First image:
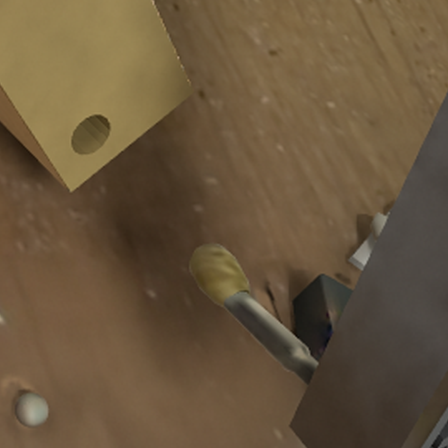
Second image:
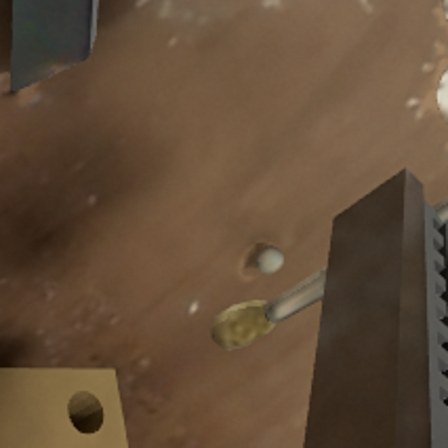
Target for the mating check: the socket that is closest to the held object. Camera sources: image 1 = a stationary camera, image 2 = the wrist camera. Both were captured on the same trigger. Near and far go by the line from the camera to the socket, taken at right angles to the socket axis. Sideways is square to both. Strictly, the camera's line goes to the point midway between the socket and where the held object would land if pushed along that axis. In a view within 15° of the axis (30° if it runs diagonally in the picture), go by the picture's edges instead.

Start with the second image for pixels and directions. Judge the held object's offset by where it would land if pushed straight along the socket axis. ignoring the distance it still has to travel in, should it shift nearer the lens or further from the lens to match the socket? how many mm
nearer the lens, 2 mm
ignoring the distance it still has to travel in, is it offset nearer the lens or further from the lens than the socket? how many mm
further from the lens, 2 mm
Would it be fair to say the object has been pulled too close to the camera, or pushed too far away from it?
pushed
